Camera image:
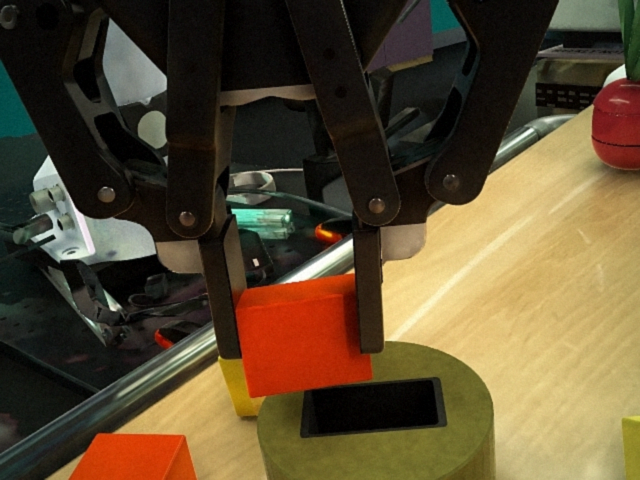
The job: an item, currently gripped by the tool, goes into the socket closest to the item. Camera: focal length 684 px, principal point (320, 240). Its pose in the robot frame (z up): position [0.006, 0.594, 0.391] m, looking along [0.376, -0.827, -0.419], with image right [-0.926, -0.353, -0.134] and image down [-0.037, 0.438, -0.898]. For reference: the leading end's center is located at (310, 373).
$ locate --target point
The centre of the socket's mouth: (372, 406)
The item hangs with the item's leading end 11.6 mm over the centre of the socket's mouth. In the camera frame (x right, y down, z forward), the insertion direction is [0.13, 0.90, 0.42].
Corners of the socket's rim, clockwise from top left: (311, 390), (432, 379), (440, 424), (308, 434)
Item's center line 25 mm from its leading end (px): (299, 300)
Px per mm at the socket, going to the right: 3.3
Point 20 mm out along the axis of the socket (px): (365, 351)
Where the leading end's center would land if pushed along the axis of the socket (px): (315, 403)
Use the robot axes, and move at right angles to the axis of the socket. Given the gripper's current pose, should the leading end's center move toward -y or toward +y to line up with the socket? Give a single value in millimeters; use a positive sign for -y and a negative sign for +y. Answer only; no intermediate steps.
+2
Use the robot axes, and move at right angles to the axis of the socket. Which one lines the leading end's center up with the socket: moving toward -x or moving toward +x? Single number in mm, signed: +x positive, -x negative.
-18
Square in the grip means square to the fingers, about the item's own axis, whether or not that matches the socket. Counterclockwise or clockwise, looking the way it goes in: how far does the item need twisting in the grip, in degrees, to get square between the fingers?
clockwise, 9 degrees
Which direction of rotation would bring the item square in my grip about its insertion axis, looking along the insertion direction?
Clockwise
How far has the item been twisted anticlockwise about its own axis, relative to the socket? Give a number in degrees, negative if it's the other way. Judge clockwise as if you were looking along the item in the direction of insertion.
+8
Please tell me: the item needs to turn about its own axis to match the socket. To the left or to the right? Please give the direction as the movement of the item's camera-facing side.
Left
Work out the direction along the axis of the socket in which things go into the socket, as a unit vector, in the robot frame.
[0.00, 0.00, -1.00]
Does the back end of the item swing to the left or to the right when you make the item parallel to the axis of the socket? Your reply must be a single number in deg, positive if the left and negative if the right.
+1
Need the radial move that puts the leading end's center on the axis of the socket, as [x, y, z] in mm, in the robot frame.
[-18.0, -2.4, 0.0]
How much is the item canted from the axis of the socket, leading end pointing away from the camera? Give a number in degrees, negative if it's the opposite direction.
-3
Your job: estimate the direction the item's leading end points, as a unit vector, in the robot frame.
[0.00, 0.05, -1.00]
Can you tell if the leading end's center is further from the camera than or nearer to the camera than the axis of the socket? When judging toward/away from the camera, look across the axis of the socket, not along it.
Further
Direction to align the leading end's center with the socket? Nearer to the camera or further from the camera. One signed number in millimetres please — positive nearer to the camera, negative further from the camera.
+5
